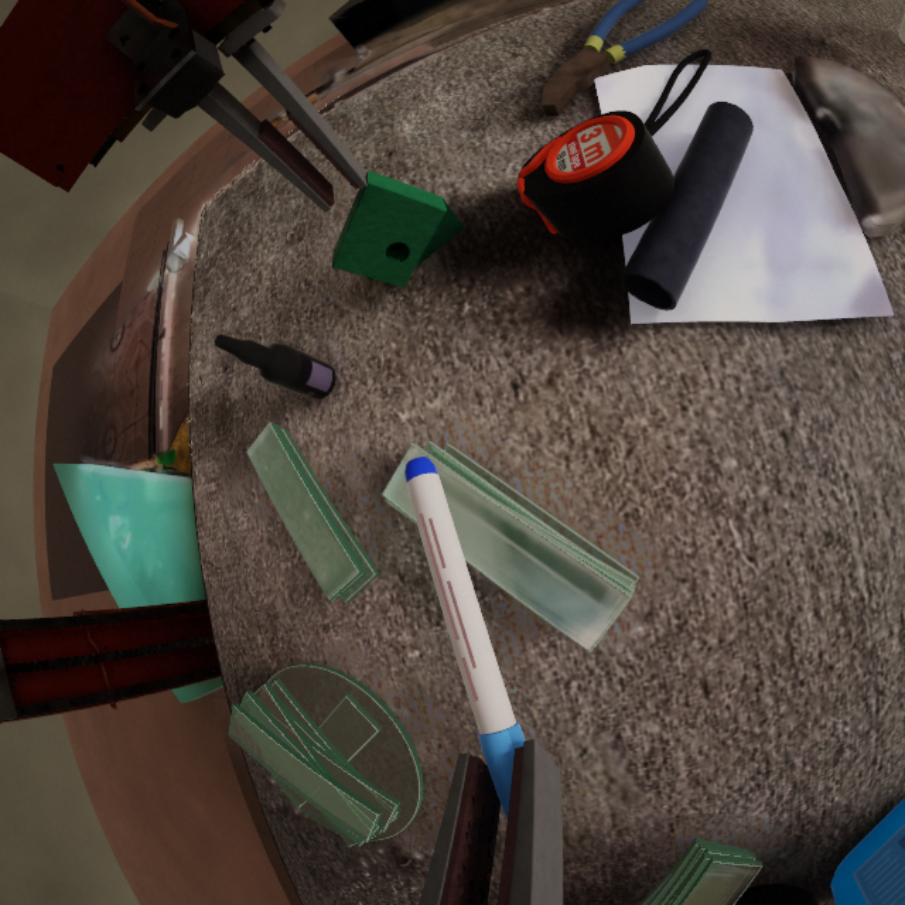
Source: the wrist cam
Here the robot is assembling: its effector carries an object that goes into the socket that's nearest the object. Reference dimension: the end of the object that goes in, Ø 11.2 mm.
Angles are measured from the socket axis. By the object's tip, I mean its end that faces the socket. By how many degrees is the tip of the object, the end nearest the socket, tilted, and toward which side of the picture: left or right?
7.8° to the left
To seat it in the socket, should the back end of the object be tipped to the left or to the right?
left
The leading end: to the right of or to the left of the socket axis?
left
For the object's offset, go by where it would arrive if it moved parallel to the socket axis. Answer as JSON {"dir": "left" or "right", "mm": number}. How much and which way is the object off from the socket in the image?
{"dir": "left", "mm": 3}
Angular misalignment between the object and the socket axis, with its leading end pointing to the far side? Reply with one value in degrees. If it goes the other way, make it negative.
-8.4
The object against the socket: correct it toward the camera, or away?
away
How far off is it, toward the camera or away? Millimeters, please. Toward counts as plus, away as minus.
+2 mm
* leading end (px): (416, 458)
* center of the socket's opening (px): (397, 252)
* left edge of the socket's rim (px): (385, 254)
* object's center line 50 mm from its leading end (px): (457, 598)
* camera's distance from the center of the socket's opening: 26.5 cm
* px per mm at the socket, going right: 1.8
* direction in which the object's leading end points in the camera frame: [-0.28, -0.86, 0.42]
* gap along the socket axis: 142 mm
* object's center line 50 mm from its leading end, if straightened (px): (435, 598)
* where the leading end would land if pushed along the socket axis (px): (392, 249)
